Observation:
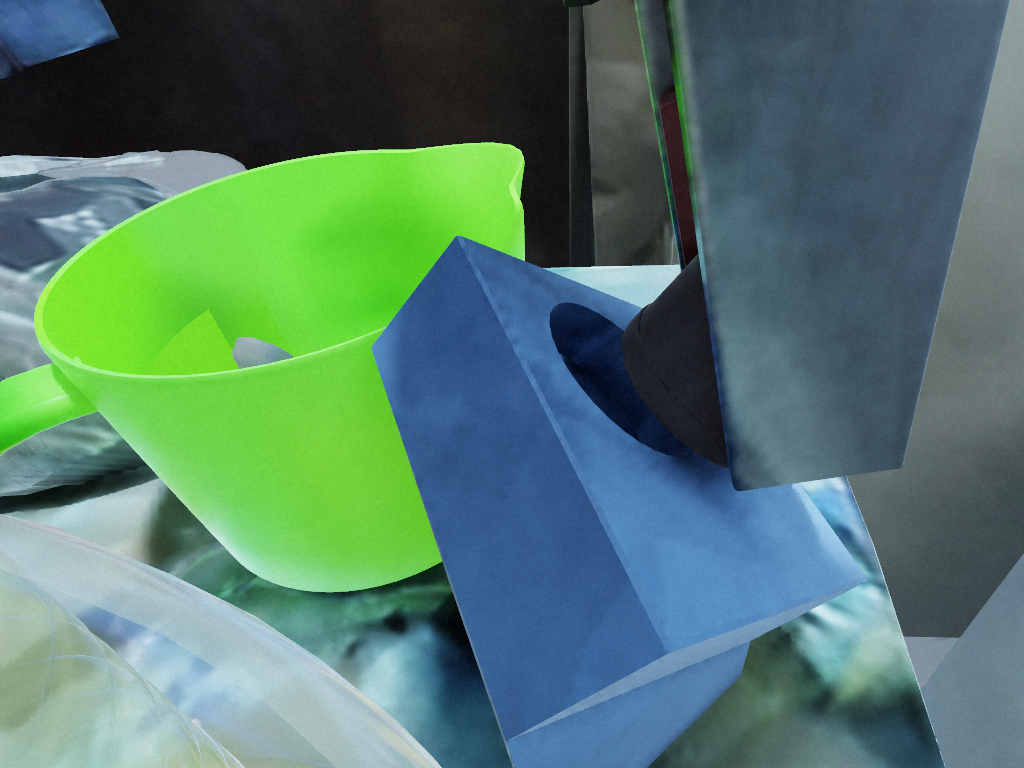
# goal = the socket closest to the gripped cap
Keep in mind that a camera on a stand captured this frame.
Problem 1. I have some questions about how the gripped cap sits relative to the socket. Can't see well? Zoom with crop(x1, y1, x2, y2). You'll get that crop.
crop(470, 250, 880, 660)
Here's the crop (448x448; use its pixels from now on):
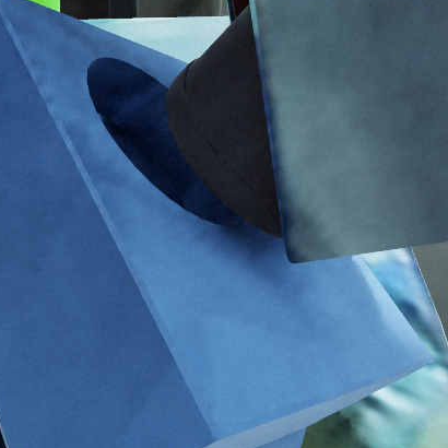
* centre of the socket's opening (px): (168, 136)
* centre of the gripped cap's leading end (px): (248, 152)
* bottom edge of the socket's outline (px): (242, 218)
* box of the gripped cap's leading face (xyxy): [163, 74, 329, 242]
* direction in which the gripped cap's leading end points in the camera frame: [-0.49, 0.60, 0.63]
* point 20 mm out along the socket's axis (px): (265, 50)
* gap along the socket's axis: 6.3 mm
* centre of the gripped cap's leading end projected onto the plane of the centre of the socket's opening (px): (219, 175)
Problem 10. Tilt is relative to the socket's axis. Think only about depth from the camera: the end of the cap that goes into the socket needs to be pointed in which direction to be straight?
Toward the camera
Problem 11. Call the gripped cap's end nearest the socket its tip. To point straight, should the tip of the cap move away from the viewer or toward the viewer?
toward
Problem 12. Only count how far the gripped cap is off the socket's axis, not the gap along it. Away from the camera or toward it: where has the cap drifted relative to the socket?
Away from it
